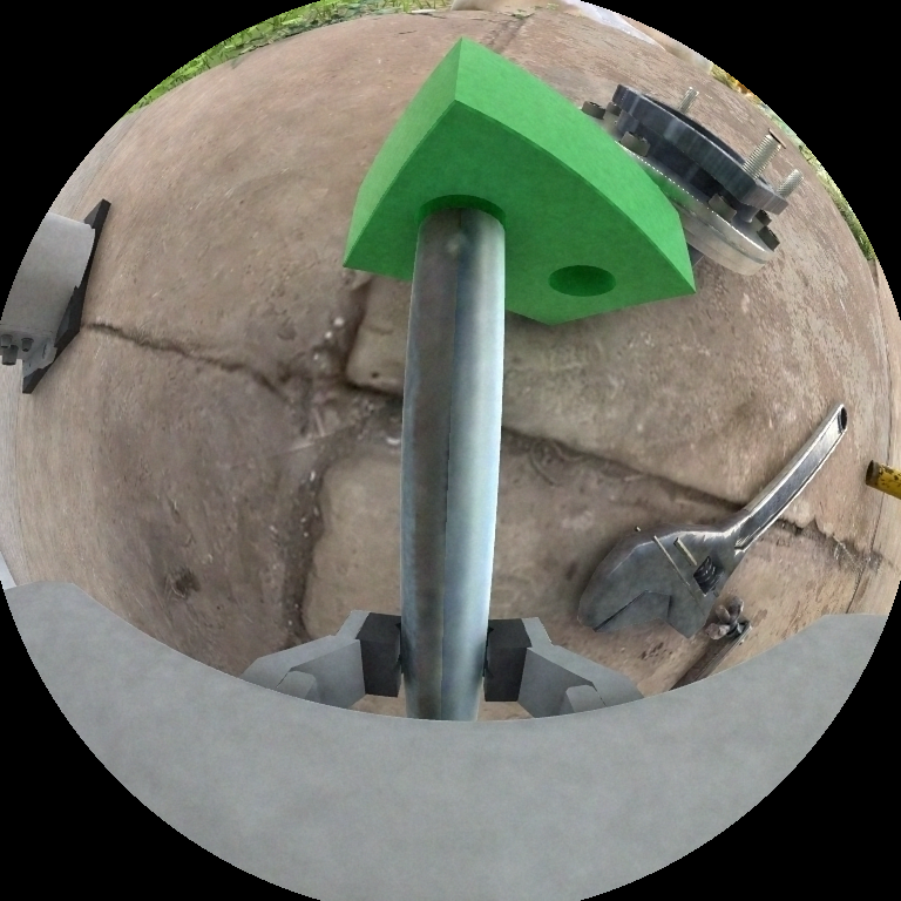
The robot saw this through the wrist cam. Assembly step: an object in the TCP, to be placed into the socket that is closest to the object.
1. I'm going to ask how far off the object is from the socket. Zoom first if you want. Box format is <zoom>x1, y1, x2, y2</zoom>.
<zoom>320, 160, 720, 560</zoom>
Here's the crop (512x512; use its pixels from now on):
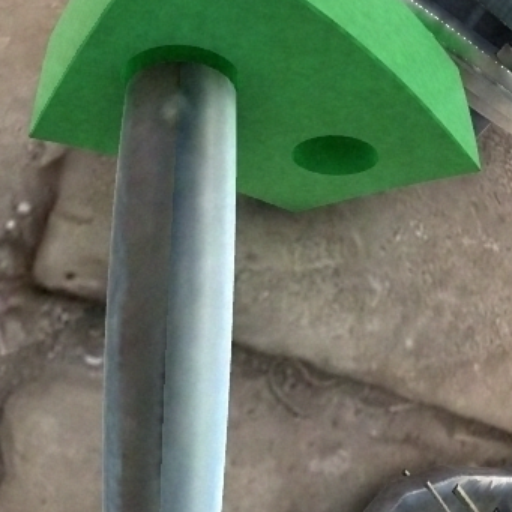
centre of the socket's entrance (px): (181, 81)
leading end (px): (181, 91)
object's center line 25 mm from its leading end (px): (177, 203)
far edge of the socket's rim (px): (179, 111)
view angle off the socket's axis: 53°
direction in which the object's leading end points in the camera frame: [0.04, -1.00, -0.05]
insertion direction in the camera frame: [0.05, -1.00, -0.06]
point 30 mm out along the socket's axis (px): (173, 221)
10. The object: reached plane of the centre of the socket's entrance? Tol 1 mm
yes
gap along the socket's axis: 0.7 mm
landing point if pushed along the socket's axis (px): (181, 89)
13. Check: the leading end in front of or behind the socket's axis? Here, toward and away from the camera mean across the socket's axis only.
behind
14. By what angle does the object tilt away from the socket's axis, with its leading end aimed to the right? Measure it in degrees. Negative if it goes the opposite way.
-1
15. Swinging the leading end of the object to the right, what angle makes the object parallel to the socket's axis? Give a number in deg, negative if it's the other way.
+1
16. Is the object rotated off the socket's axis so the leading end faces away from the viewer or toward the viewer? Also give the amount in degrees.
1° away
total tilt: 1°
